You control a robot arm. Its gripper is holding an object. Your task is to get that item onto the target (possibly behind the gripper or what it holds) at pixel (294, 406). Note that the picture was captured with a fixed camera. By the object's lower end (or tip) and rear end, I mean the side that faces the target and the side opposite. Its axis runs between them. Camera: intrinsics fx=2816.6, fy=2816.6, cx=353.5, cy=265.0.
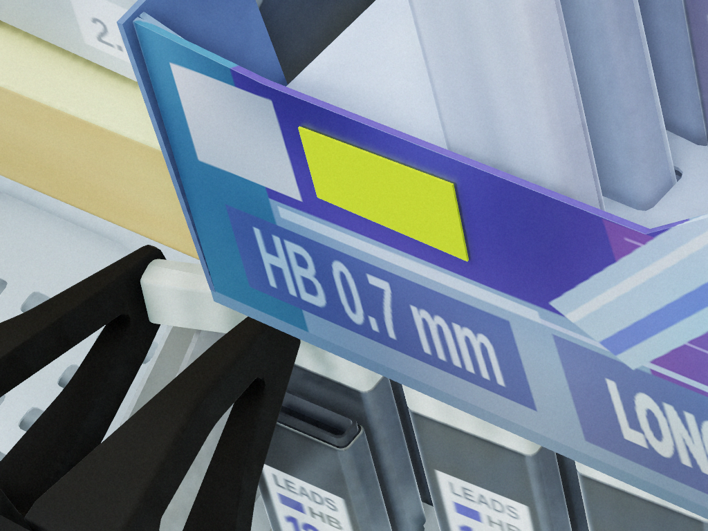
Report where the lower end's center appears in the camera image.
(223,320)

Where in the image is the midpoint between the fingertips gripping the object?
(224,289)

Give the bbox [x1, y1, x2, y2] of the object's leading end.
[146, 298, 300, 342]

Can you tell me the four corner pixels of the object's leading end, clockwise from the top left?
(160,298), (300,316), (287,342), (146,323)

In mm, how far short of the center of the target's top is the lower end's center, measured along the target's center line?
19.4 mm

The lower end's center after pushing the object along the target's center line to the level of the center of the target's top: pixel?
(242,382)

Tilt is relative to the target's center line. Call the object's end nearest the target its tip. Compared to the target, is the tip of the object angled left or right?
Left.

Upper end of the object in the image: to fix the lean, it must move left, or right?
left

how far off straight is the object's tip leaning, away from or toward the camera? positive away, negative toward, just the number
-2.2°

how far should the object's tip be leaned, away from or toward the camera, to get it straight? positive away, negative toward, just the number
+2.2°

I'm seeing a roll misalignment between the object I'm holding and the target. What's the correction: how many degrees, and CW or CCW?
18.4° CW

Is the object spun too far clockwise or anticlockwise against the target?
anticlockwise

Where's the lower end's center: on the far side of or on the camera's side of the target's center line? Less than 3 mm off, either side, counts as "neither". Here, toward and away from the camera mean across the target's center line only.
Far side

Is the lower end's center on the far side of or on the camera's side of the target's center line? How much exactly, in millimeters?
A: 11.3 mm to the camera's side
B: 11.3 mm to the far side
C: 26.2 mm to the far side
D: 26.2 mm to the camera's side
B

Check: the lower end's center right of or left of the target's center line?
Left

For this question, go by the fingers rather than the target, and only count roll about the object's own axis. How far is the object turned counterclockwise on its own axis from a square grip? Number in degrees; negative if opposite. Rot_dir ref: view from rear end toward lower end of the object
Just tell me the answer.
19.6

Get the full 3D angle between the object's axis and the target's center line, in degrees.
4.5°
